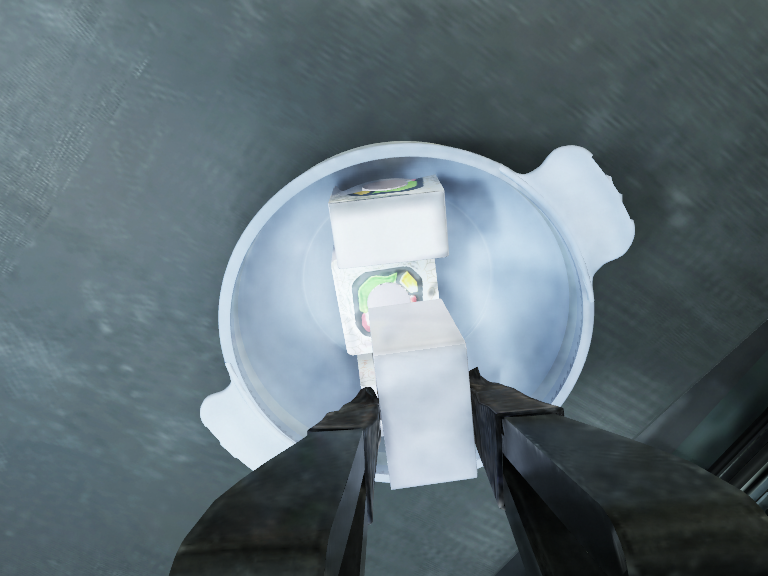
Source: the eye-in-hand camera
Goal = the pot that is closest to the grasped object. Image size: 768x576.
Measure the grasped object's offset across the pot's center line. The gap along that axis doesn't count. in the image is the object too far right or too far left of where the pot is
too far left

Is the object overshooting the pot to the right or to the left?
left

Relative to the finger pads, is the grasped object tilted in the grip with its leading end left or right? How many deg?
Left, 2°

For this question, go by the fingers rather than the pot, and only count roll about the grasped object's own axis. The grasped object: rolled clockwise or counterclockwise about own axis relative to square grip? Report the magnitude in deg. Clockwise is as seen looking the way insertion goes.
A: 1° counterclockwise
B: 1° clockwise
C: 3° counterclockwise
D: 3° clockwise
C

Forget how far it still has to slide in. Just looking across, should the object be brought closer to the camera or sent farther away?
closer

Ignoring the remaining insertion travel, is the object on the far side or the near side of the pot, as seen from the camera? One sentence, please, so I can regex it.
It is on the far side.

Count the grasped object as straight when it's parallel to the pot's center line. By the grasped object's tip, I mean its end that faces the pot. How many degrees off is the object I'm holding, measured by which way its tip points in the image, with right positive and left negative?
-2°

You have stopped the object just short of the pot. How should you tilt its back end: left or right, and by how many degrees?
Left, 2°

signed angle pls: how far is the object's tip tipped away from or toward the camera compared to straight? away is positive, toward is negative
+5°

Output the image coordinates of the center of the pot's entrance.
[407, 333]

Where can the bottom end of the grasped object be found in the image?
[410, 358]

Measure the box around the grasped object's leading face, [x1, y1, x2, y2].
[367, 297, 451, 417]

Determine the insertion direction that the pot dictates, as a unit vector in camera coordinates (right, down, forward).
[-0.04, -0.35, 0.94]

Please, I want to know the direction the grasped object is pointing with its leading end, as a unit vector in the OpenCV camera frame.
[-0.06, -0.26, 0.96]

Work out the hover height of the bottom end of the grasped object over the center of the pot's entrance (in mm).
12 mm

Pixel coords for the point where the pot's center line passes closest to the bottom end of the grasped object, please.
[411, 349]

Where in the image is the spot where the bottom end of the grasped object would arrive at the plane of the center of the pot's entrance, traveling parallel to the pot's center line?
[407, 342]
